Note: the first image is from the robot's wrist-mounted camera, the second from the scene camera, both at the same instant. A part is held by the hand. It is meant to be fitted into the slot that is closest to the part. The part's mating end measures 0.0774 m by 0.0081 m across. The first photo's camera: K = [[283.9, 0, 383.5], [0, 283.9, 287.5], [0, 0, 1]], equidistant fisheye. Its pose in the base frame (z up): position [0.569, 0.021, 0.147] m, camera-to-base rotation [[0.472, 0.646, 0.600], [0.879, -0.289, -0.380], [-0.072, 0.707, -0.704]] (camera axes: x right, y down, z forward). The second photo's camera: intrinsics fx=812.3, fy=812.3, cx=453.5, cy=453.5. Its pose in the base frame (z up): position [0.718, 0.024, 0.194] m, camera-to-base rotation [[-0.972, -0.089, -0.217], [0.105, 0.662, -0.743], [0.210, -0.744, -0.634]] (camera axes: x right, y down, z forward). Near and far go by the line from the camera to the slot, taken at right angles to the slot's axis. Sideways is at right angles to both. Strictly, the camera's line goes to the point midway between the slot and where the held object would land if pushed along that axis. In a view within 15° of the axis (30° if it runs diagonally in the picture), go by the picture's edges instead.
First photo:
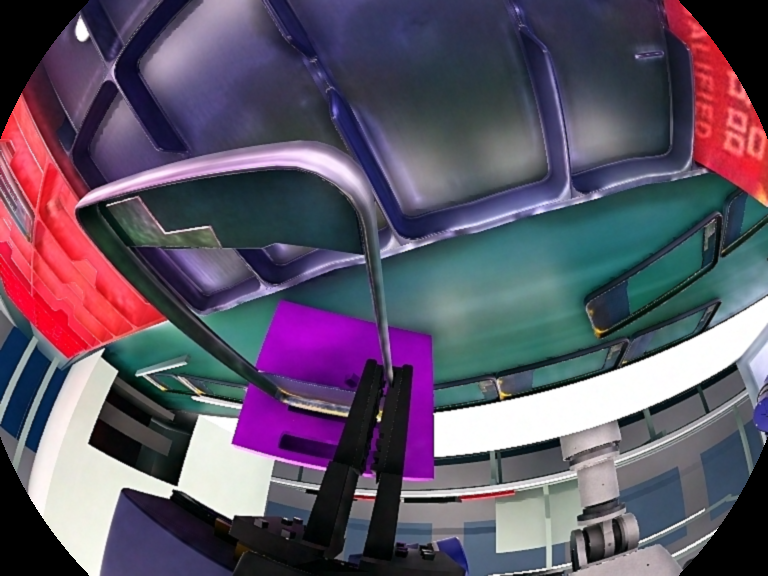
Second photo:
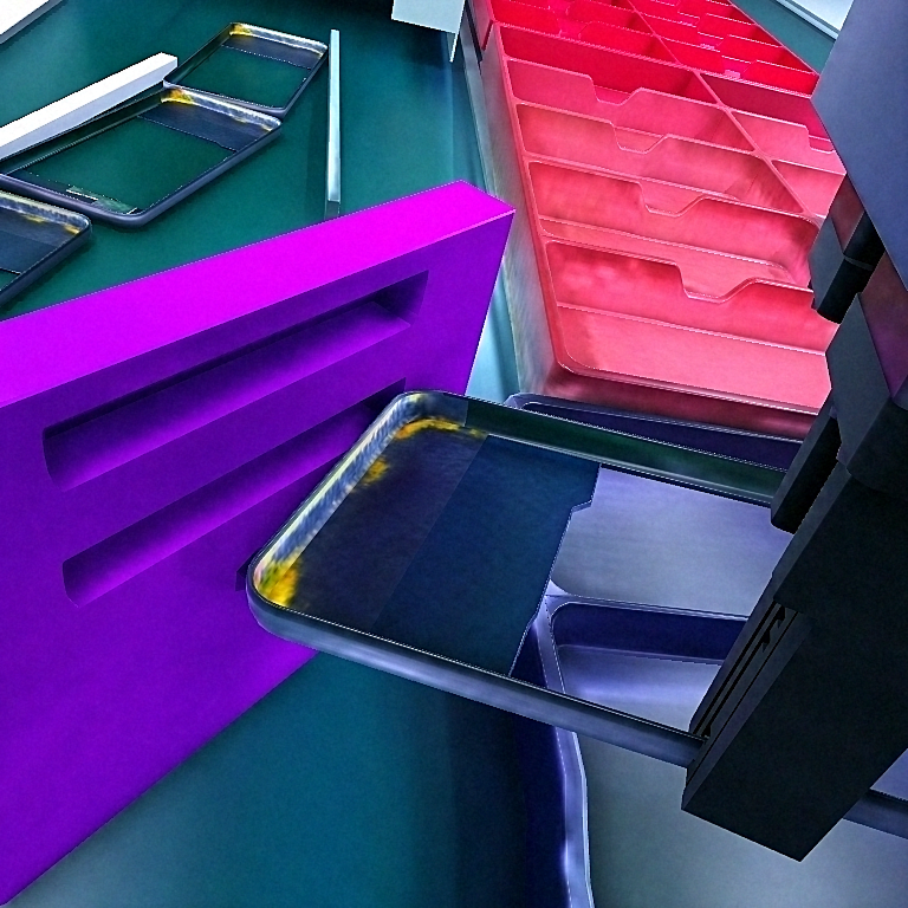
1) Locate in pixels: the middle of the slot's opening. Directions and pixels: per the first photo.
(347, 414)
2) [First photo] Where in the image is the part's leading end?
(337, 409)
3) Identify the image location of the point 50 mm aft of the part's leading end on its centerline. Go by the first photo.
(315, 389)
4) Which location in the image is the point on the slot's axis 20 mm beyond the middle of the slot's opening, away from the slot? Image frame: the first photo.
(352, 405)
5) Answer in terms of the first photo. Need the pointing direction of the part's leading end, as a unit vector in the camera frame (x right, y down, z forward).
[0.06, 0.58, 0.81]
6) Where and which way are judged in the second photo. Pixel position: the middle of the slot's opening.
(263, 477)
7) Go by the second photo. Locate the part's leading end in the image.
(332, 481)
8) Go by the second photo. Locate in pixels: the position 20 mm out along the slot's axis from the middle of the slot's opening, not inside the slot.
(338, 535)
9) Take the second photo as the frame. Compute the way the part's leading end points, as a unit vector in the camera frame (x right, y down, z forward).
[-0.95, -0.23, 0.22]
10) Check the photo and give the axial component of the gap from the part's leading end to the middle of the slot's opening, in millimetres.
10 mm
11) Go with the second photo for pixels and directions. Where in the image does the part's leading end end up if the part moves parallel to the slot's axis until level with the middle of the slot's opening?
(295, 454)
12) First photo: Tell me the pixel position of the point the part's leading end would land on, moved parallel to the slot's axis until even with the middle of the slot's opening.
(335, 414)
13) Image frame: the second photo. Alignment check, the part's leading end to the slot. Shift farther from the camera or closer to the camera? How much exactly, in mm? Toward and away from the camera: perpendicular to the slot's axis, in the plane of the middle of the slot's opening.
closer, 4 mm
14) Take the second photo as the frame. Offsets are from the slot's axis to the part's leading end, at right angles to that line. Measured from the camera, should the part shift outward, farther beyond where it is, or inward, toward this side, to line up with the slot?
Inward
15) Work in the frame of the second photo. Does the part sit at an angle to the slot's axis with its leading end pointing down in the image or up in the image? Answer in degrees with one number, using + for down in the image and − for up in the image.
20.9
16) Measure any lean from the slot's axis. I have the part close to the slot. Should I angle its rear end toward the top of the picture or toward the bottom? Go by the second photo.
Bottom
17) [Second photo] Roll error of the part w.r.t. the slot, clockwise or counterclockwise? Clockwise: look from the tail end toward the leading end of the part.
clockwise
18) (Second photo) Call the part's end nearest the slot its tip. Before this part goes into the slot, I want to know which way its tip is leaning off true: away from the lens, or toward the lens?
Toward the lens
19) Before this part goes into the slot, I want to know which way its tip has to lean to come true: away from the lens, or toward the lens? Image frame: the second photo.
Away from the lens
